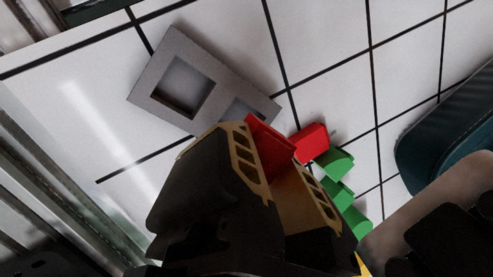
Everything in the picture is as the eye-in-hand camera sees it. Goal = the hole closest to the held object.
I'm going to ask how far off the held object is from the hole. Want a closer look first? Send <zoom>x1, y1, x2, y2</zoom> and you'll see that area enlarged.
<zoom>140, 40, 310, 210</zoom>
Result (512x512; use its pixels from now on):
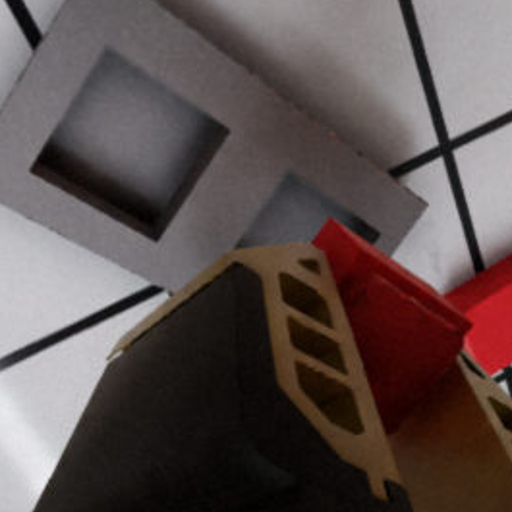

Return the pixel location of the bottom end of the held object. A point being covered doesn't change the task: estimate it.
(340, 310)

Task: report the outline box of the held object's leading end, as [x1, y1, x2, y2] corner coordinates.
[242, 216, 433, 393]

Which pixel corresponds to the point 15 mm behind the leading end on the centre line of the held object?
(365, 342)

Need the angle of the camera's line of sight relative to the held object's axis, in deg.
32.7°

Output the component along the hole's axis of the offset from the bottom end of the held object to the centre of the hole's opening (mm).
54.4 mm

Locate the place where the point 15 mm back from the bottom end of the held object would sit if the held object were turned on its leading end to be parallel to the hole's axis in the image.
(366, 340)

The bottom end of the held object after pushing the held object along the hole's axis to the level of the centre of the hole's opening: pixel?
(276, 234)

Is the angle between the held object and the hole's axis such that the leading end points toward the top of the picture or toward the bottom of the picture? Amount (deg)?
up, 1.5°

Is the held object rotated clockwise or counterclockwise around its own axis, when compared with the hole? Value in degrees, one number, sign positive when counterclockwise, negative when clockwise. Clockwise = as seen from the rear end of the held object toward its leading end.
-0.7

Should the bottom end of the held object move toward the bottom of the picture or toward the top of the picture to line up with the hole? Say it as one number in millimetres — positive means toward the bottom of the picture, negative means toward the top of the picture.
6.9

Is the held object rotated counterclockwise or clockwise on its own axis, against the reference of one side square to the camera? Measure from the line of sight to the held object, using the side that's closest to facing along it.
counterclockwise
